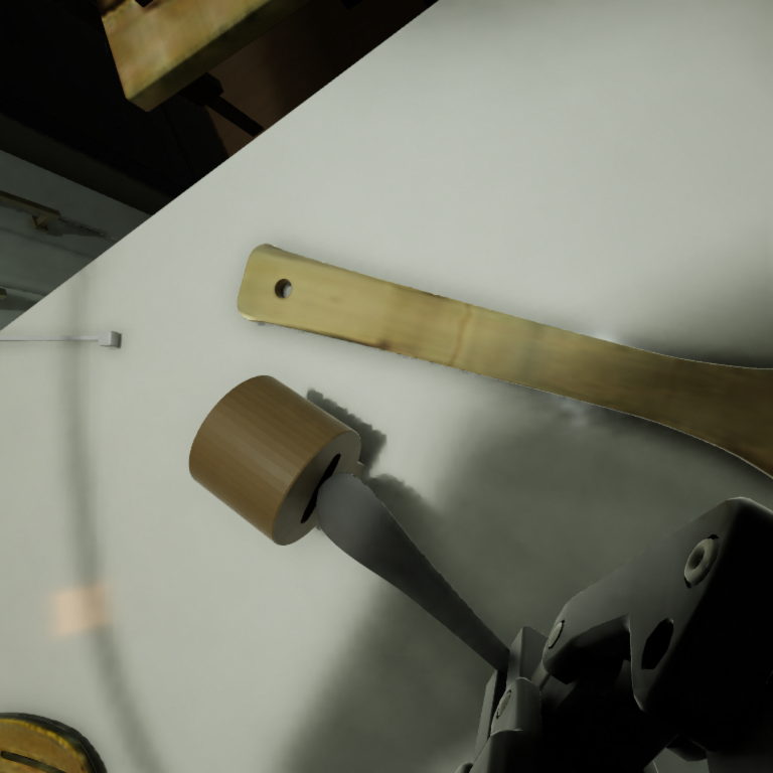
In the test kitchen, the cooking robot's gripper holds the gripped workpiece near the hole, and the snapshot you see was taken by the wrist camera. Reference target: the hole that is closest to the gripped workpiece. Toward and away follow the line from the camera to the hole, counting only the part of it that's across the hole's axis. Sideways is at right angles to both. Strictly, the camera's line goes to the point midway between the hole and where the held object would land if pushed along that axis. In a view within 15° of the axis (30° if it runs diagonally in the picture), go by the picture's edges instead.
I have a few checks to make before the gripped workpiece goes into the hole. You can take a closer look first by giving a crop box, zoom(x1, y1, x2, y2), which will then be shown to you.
zoom(240, 350, 540, 650)
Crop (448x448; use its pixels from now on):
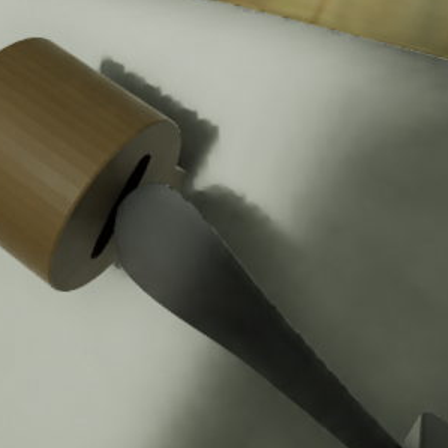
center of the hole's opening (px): [119, 207]
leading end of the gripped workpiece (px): [121, 206]
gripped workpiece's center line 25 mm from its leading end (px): [193, 272]
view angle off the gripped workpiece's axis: 52.8 degrees
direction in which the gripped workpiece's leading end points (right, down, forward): [-0.65, -0.44, 0.62]
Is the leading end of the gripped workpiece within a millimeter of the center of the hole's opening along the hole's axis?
yes
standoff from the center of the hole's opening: 0.0003 m
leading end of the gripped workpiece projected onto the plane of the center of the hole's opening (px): [120, 205]
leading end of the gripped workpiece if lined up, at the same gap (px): [121, 208]
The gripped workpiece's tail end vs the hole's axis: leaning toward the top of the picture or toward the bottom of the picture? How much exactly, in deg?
5.4 degrees down
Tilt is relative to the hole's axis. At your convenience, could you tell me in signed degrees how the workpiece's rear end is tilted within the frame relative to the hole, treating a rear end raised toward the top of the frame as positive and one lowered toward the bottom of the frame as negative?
-5.4°
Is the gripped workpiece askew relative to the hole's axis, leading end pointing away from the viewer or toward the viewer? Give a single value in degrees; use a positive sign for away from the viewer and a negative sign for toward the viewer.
17.3
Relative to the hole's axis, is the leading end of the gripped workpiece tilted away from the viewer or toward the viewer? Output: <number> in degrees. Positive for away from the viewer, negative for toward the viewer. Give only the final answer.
17.3
